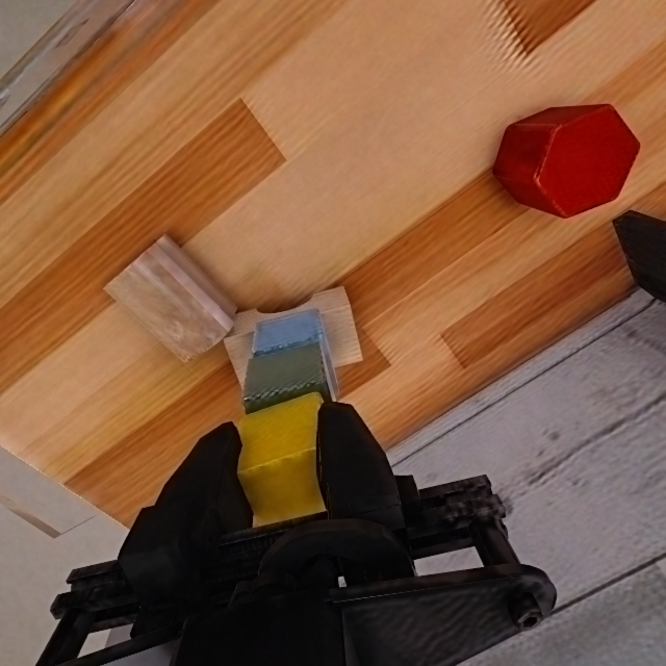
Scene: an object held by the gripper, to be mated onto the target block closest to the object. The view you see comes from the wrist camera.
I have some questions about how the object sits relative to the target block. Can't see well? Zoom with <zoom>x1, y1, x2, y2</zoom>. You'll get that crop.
<zoom>220, 360, 410, 550</zoom>
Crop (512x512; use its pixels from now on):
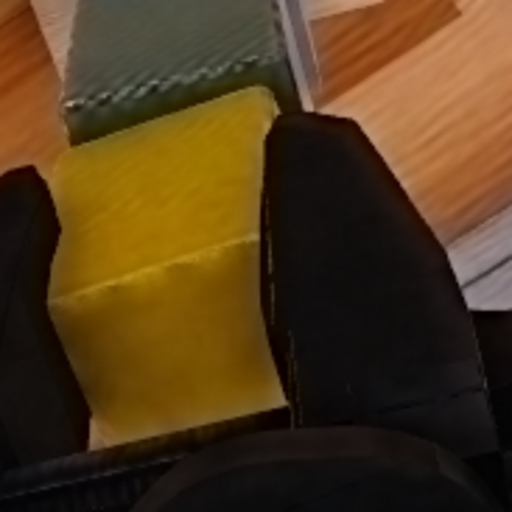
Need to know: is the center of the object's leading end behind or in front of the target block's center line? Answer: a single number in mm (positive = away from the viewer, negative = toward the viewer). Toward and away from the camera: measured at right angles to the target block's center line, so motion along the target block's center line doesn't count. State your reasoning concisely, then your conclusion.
Leading end at (203, 202), target block at (202, 172)
Gap along the axis ≈ 1.2 mm
Pushed straight on, it lands at (202, 196)
Its miss has a component of 23.3 px away from the viewer
Scale that way ≈ 6.24 px/mm
Offset = 23.3 / 6.24 = 3.7 mm
=> 3.7
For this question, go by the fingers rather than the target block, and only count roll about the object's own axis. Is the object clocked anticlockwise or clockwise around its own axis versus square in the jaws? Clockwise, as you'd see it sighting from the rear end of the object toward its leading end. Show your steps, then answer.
Across its leading end, its midline runs from (102, 235) to (305, 168)
Square in the fingers, that would run from (97, 226) to (308, 177)
So it's rolled about 6° anticlockwise
=> anticlockwise
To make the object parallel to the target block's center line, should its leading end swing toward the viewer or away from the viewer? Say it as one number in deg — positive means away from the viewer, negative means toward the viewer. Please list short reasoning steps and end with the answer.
If it were straight, the object would be seen about 38° from end-on
It's seen about 38° from end-on
Its rear end leans 38 - 38 = 0°
=> 0
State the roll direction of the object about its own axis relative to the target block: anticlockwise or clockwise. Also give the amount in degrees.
6 deg anticlockwise
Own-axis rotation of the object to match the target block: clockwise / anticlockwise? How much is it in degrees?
6 deg clockwise
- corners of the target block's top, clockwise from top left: (53, 109), (288, 50), (339, 231), (123, 285)
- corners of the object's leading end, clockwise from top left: (55, 149), (266, 77), (341, 251), (145, 315)
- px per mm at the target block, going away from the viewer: 6.3
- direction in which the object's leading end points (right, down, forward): [-0.07, -0.42, 0.91]
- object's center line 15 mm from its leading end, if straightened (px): (205, 282)
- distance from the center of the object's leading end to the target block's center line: 3.7 mm
